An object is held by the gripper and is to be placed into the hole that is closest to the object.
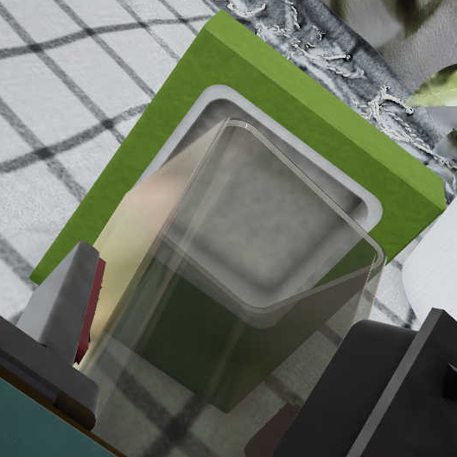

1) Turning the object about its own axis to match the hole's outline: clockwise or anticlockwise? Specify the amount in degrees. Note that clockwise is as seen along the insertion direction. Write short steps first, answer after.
Across its leading end, its midline runs from (171, 158) to (319, 290)
Matched to the hole, that would run from (162, 167) to (331, 284)
So it's rolled about 10° clockwise
So: Anticlockwise, 10 degrees

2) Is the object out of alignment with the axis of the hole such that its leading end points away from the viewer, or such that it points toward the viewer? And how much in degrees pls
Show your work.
If it were straight, the object would be seen about 33° from end-on
It's seen about 51° from end-on
Its back end leans 51 - 33 = 18° away from the viewer, so its leading end points toward the viewer
So: Toward, 18 degrees

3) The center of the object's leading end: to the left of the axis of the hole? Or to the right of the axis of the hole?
Right

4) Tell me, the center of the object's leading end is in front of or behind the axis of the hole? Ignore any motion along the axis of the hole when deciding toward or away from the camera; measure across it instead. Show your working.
Leading end at (248, 227), hole at (241, 216)
Gap along the axis ≈ 20.9 mm
Pushed straight in, it lands at (261, 192)
Its miss has a component of 29.5 px toward the viewer
Scale that way ≈ 2.78 px/mm
Offset = 29.5 / 2.78 = 10.6 mm
So: In front

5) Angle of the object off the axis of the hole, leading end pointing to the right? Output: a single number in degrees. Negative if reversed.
3

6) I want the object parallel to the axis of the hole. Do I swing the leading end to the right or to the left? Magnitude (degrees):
Left, 3 degrees

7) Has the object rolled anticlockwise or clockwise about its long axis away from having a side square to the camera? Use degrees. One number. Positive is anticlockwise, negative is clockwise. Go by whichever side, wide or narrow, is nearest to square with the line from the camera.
-25
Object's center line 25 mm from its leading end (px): (215, 296)
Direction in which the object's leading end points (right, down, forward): [0.32, -0.63, 0.70]
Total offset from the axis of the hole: 11.0 mm
